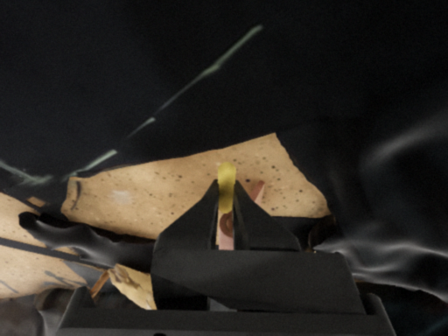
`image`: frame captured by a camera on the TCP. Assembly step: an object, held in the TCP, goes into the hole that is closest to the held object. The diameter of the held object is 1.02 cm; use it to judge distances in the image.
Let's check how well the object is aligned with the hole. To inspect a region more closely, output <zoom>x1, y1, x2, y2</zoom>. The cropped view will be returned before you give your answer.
<zoom>190, 160, 290, 260</zoom>
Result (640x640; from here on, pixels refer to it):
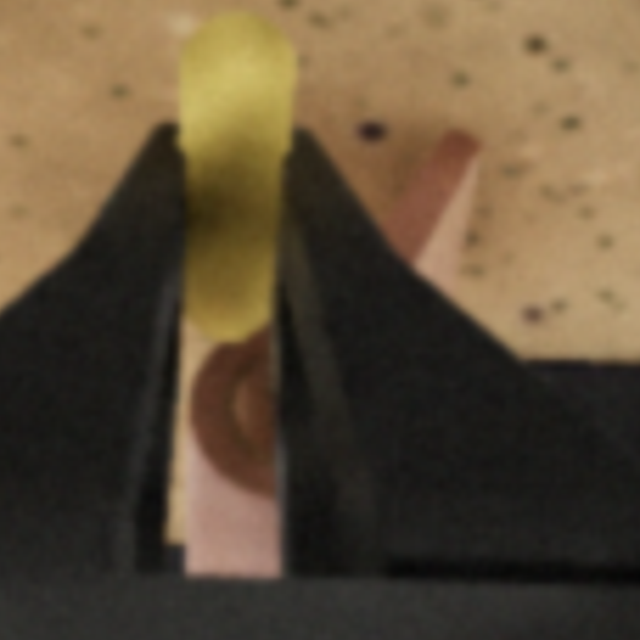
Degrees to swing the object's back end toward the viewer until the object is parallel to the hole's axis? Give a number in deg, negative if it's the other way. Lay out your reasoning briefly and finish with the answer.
If it were straight, the object would be seen about 33° from end-on
It's seen about 39° from end-on
Its back end leans 39 - 33 = 6° away from the viewer, so its leading end points toward the viewer
So: 6
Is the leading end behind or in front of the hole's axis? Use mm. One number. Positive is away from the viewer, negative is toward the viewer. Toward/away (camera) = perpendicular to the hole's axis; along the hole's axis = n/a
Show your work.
Leading end at (226, 318), hole at (293, 407)
Gap along the axis ≈ 9.0 mm
Pushed straight in, it lands at (225, 365)
Its miss has a component of 37.2 px away from the viewer
Scale that way ≈ 8.27 px/mm
Offset = 37.2 / 8.27 = 4.5 mm
So: 4.5
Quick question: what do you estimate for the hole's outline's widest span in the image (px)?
118 px
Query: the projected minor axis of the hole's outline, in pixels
101 px
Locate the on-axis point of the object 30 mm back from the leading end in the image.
(236, 109)
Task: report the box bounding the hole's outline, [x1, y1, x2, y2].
[234, 356, 352, 460]
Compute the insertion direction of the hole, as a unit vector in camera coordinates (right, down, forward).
[-0.02, 0.66, 0.75]
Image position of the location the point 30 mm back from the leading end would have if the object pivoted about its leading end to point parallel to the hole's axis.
(233, 134)
